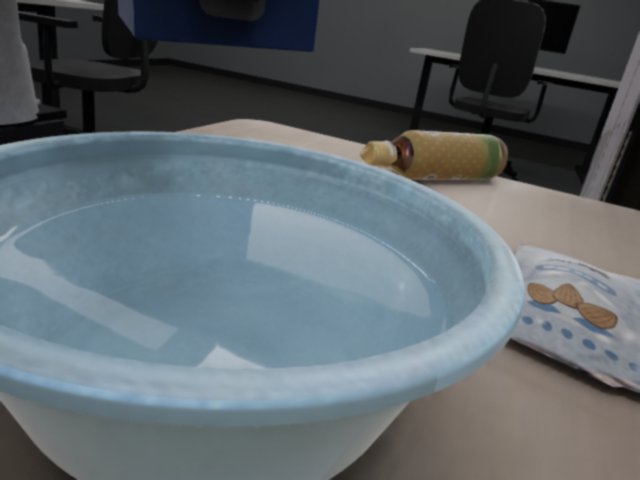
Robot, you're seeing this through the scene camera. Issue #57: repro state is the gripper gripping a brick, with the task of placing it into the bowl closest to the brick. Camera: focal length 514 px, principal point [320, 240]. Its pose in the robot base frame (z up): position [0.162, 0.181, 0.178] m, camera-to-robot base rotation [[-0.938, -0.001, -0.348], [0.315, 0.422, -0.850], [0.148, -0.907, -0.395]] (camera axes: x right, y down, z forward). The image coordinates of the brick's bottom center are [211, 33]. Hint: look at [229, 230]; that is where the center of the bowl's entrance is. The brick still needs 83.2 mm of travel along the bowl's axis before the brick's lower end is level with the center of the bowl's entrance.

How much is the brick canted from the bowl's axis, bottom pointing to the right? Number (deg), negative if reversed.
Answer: 2
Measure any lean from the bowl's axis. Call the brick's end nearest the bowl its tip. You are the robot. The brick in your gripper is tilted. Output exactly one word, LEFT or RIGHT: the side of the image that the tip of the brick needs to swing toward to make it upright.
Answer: LEFT
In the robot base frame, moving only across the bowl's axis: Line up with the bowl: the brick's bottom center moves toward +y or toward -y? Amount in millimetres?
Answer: +y, 12.6 mm
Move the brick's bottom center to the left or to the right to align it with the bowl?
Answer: right
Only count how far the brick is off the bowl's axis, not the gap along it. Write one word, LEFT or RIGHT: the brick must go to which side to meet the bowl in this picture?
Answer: RIGHT
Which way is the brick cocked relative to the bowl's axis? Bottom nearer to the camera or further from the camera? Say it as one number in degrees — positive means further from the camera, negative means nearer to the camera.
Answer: 4
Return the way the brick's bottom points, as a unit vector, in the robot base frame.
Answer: [-0.04, -0.06, -1.00]
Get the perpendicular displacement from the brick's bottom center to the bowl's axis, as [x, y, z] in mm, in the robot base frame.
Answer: [-12.0, 12.6, 0.0]
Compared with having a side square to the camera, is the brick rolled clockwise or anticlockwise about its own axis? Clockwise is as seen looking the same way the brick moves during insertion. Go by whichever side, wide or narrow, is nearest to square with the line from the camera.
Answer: anticlockwise
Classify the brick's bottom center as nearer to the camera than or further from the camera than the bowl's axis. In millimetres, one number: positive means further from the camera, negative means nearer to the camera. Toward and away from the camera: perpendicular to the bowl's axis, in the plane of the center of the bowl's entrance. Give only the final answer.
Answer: 10.4
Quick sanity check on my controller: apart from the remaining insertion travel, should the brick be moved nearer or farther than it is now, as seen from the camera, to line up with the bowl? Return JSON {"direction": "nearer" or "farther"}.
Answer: {"direction": "nearer"}
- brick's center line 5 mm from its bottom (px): [211, 20]
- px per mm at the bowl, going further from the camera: 0.9
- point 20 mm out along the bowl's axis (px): [232, 189]
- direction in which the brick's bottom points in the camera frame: [-0.13, 0.88, 0.46]
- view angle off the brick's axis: 83°
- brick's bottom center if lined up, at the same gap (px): [245, 40]
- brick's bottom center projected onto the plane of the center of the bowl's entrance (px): [199, 219]
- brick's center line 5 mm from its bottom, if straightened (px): [211, 20]
